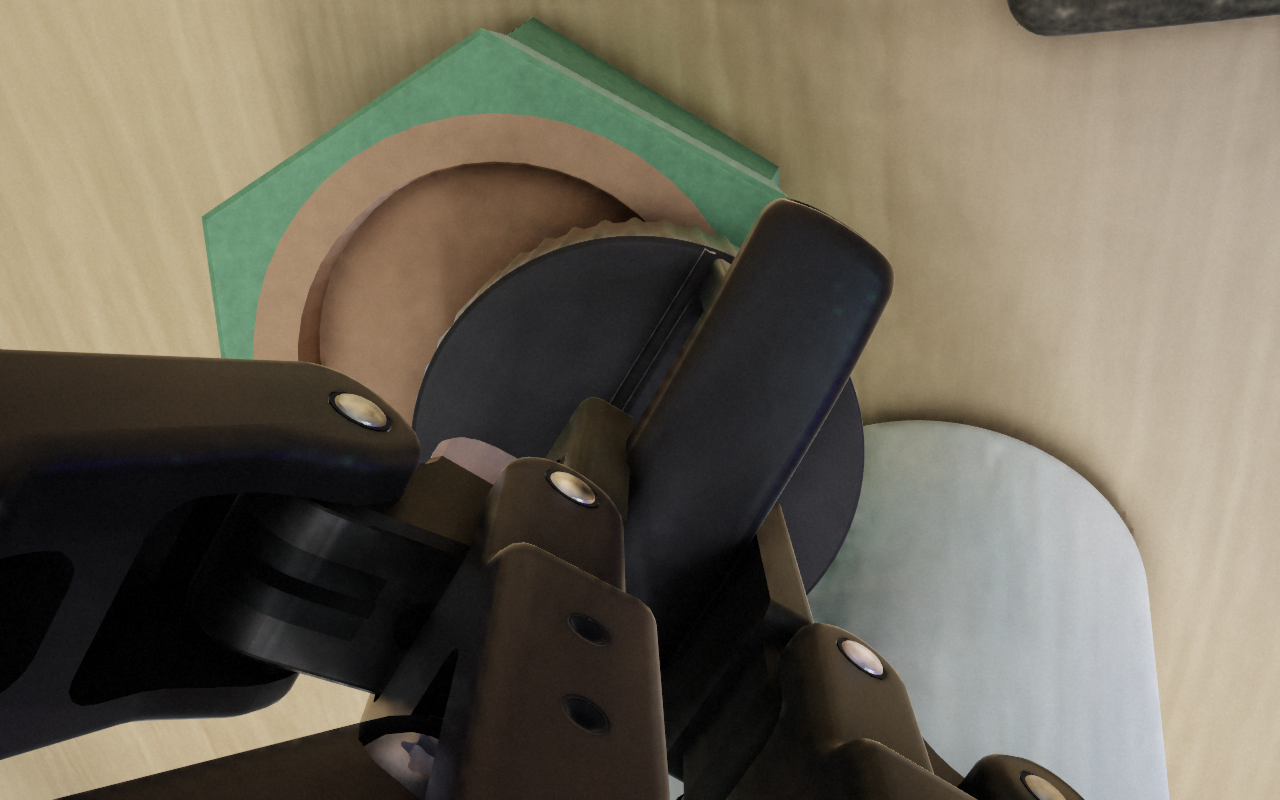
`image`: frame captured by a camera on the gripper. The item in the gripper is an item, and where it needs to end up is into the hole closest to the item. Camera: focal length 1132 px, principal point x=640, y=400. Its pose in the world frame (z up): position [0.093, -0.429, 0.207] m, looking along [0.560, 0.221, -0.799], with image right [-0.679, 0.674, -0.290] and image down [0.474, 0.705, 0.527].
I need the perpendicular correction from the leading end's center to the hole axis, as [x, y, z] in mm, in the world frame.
[11.4, -20.8, 4.1]
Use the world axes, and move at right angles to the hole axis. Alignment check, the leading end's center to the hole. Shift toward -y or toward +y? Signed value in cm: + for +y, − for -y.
-2.08
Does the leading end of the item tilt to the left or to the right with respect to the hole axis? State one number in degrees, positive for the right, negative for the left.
-1
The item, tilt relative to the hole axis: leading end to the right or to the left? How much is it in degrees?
1° left
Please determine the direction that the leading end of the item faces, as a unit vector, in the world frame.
[0.40, 0.02, -0.92]
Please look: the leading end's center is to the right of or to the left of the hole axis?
Right
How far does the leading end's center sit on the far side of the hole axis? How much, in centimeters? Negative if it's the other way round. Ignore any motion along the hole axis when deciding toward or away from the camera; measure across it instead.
0.03
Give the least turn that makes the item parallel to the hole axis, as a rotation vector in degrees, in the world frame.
[1, 0, 0]
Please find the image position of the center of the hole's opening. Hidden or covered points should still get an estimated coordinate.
x=503, y=372
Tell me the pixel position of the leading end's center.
x=638, y=422
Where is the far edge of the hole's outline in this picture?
x=452, y=555
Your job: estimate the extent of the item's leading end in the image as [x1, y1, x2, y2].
[435, 218, 842, 606]
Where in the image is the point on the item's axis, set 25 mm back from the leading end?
x=636, y=473
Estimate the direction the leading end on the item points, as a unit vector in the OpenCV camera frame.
[0.01, -0.28, 0.96]
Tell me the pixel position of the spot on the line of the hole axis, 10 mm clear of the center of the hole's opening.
x=495, y=388
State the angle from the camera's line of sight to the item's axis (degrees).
17
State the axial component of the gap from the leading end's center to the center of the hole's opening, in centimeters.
0.46
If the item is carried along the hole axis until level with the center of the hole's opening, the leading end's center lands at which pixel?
x=639, y=414
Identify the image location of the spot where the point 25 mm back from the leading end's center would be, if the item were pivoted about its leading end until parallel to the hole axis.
x=634, y=472
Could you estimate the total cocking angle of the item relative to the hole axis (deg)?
1
